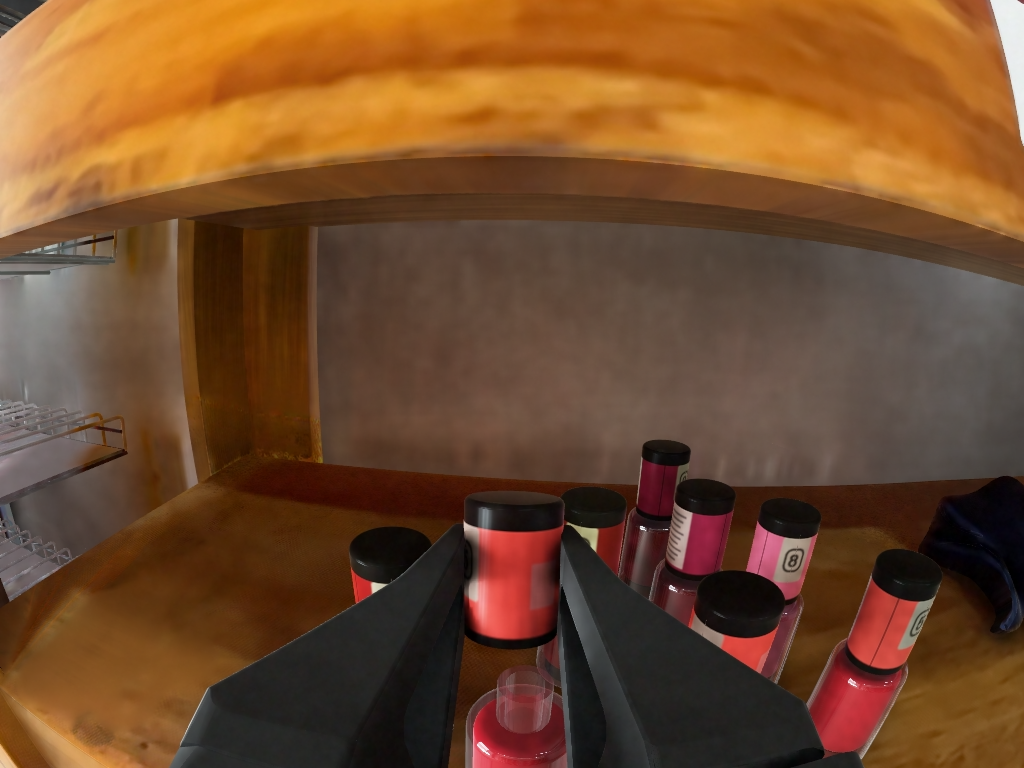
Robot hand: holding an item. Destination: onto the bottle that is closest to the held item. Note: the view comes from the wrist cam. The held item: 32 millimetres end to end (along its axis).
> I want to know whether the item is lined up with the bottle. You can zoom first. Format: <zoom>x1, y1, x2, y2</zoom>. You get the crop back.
<zoom>360, 420, 670, 730</zoom>
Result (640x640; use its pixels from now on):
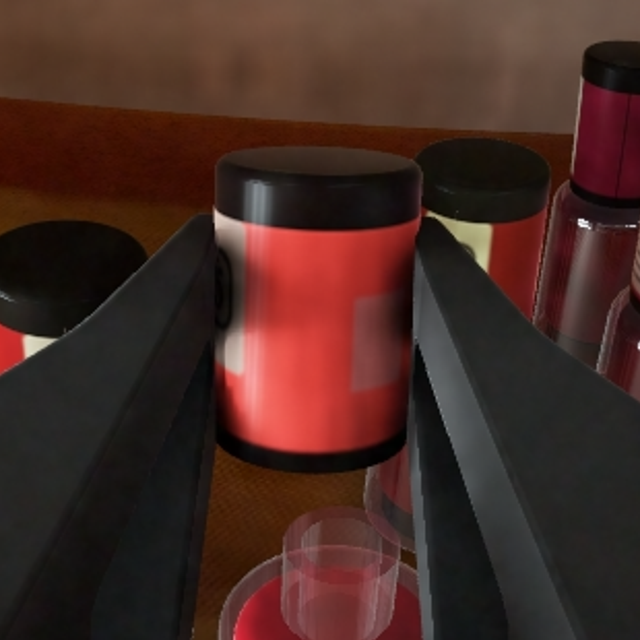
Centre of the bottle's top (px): (342, 543)
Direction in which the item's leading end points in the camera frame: [-0.03, 1.00, -0.07]
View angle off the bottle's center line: 45°
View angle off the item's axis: 66°
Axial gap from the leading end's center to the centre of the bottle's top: 10.2 mm
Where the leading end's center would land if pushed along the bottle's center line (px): (307, 497)

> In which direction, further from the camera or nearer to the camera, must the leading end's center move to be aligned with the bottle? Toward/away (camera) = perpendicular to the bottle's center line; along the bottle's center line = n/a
Nearer

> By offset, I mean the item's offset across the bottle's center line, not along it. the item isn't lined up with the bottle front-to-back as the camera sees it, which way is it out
back, away from the camera

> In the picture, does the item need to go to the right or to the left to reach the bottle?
It needs to go to the right.

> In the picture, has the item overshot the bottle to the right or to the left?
It has overshot to the left.

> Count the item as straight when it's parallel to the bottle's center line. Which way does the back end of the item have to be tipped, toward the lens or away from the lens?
Toward the lens

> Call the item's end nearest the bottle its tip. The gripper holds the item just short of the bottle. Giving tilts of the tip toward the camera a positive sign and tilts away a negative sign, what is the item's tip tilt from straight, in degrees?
+15°

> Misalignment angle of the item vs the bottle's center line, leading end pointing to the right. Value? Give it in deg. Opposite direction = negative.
1
